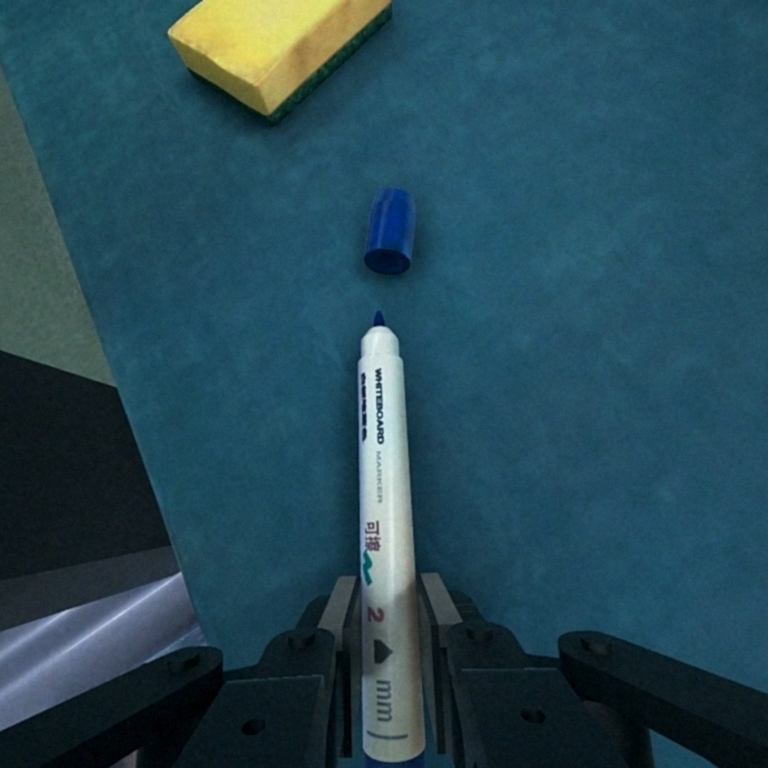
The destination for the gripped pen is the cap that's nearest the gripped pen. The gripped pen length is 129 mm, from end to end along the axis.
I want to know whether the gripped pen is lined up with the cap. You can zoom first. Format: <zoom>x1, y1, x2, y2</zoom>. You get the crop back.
<zoom>230, 220, 490, 480</zoom>
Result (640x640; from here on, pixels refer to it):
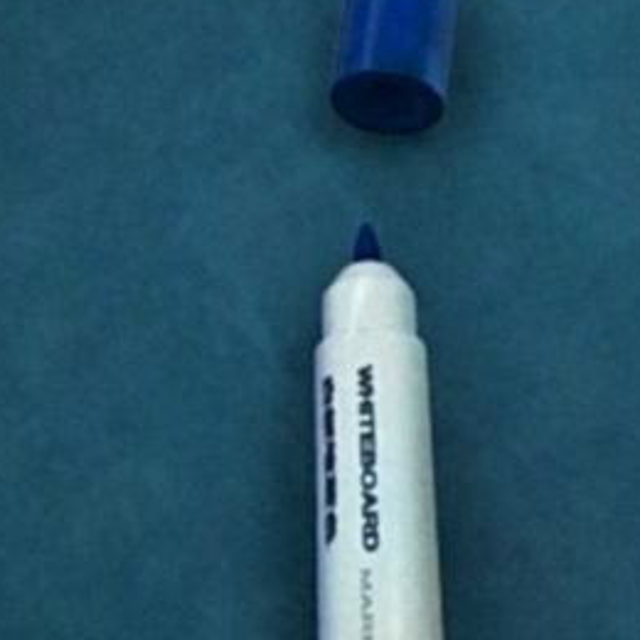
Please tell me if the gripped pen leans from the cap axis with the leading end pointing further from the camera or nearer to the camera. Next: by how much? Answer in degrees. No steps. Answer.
8 degrees further
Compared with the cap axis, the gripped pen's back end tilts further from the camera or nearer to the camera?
Nearer
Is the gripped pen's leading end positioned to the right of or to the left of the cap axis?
Left
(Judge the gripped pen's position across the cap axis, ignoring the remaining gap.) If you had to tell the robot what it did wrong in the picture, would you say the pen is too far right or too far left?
I'd say it's too far left.
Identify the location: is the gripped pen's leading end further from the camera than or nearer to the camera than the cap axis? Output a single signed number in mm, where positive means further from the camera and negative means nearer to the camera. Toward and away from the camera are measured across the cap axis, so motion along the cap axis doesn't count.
-8.2
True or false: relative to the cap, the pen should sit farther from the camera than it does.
True
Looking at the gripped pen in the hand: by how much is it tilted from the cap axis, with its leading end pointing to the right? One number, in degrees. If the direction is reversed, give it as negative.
-8
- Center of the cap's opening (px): [386, 106]
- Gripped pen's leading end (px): [366, 227]
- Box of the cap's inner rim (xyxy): [344, 81, 428, 128]
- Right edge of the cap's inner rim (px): [428, 111]
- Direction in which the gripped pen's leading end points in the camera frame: [-0.04, -0.93, 0.36]
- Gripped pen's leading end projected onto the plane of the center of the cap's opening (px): [384, 76]
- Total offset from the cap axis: 8.2 mm
